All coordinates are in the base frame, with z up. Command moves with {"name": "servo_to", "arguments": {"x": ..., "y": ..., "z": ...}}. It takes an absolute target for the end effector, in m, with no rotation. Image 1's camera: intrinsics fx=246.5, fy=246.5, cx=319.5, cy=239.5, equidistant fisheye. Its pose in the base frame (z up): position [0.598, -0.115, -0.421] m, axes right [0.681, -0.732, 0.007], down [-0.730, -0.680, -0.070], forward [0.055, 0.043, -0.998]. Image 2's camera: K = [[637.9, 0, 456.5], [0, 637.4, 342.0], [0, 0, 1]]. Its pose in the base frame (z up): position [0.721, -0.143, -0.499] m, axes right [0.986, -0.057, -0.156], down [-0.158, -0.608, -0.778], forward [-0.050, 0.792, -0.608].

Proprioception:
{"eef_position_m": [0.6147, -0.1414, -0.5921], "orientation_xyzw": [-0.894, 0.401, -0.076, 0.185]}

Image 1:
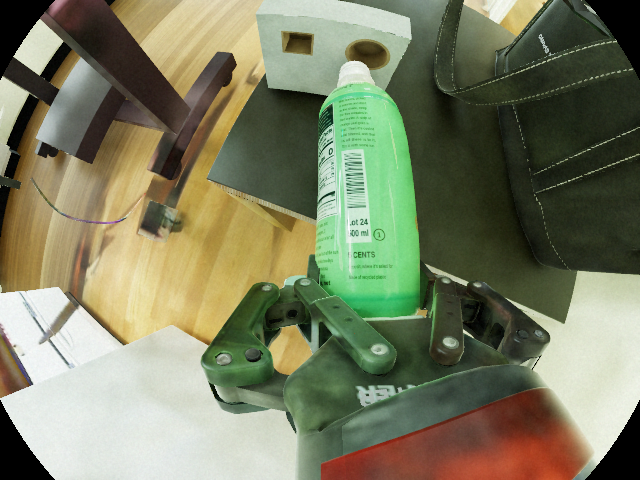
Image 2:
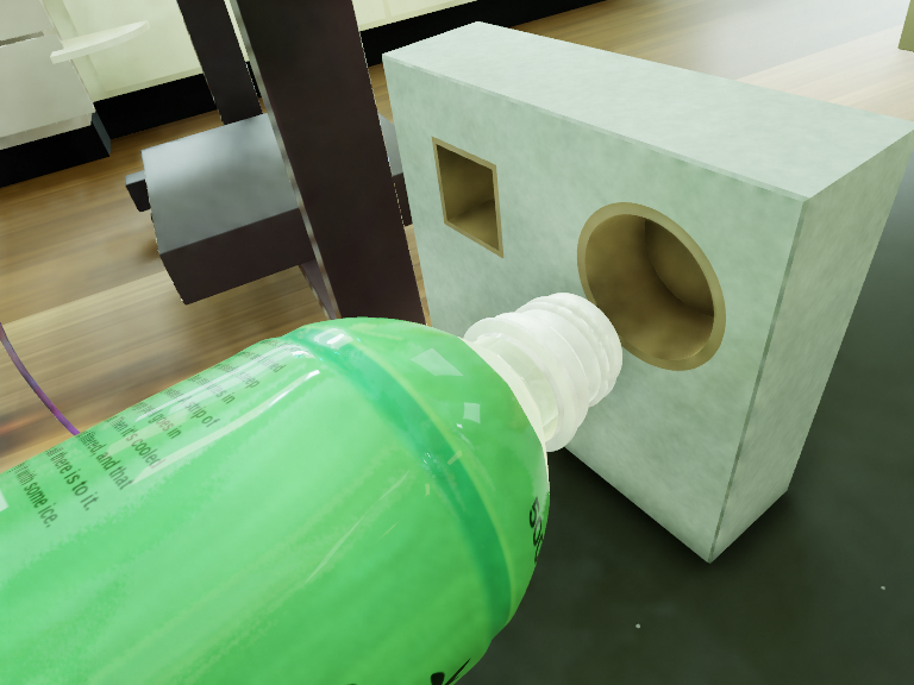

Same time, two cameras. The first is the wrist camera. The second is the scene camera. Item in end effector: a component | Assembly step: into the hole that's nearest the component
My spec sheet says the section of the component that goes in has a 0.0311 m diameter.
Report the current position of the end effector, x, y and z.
[0.6147, -0.1414, -0.5921]
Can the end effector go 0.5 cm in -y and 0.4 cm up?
{"name": "servo_to", "arguments": {"x": 0.6147, "y": -0.1464, "z": -0.5881}}
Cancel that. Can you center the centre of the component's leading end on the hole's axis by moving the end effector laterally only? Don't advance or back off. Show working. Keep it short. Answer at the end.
Now at [0.6147, -0.1414, -0.5921]
Move by [0.0053, -0.0079, 0.0126]
x: 0.6147 + 0.0053 = 0.6200
y: -0.1414 - 0.0079 = -0.1493
z: -0.5921 + 0.0126 = -0.5795
=> {"name": "servo_to", "arguments": {"x": 0.6200, "y": -0.1493, "z": -0.5795}}
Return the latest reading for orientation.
[-0.894, 0.401, -0.076, 0.185]
